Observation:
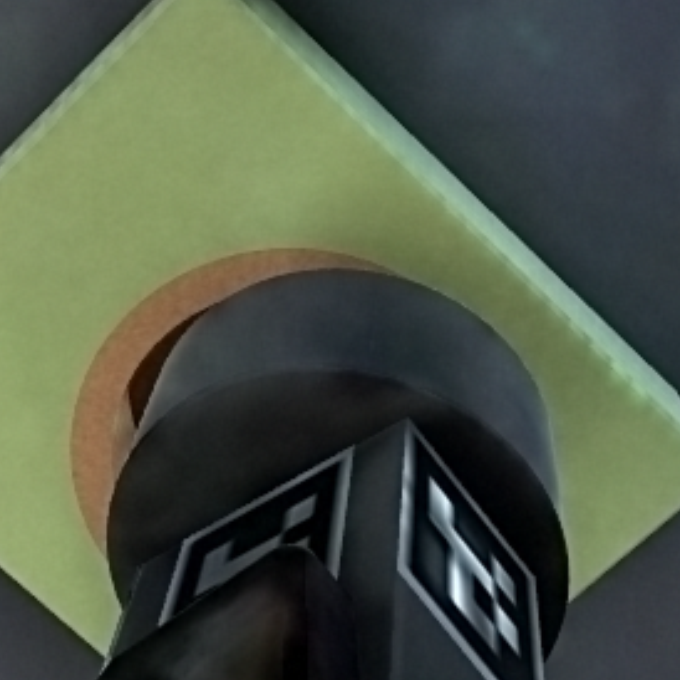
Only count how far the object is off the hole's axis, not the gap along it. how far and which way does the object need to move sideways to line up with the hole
6.3 mm left

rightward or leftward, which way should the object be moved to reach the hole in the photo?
leftward

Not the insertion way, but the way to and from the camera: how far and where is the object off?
13.0 mm too close to the camera

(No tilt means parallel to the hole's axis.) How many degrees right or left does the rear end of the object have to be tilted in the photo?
7° right.

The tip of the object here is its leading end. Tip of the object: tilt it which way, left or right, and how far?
7° to the left

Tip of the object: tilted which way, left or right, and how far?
7° to the right

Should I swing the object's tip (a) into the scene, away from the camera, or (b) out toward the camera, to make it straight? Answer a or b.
a
